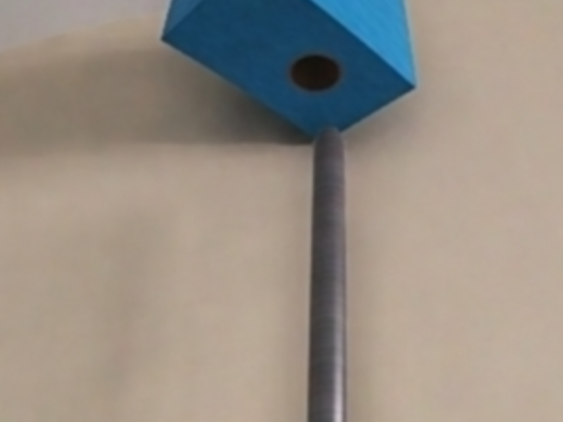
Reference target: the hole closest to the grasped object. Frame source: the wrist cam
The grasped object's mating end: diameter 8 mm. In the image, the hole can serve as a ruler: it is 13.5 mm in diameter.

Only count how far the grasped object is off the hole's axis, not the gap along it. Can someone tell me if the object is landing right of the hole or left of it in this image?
It's landing right of it.
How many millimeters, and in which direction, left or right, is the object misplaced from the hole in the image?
3.7 mm, right
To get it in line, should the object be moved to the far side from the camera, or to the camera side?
To the far side from the camera, 1.7 mm.
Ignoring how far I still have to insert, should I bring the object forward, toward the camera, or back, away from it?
I should bring it back.
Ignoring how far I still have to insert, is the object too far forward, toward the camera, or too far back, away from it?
It's too far forward.
